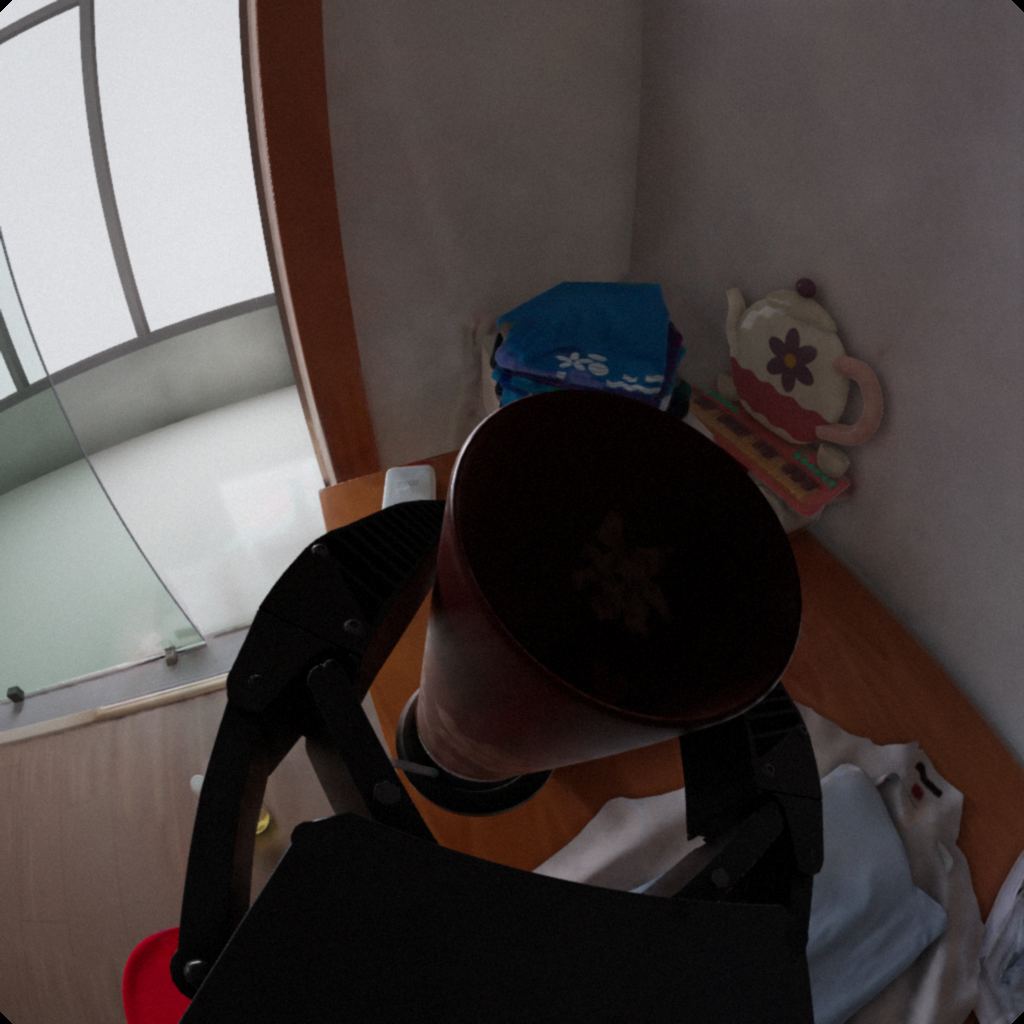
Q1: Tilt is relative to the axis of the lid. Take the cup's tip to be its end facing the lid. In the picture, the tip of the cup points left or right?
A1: left
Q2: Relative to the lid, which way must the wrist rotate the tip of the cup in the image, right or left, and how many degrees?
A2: Right, 13 degrees
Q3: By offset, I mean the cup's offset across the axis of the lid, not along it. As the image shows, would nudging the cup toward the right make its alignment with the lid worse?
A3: Yes
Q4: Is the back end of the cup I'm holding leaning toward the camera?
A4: Yes.
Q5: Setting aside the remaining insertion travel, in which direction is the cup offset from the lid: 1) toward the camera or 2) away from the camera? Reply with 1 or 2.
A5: 1
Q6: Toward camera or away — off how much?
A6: 3.3 mm toward the camera.
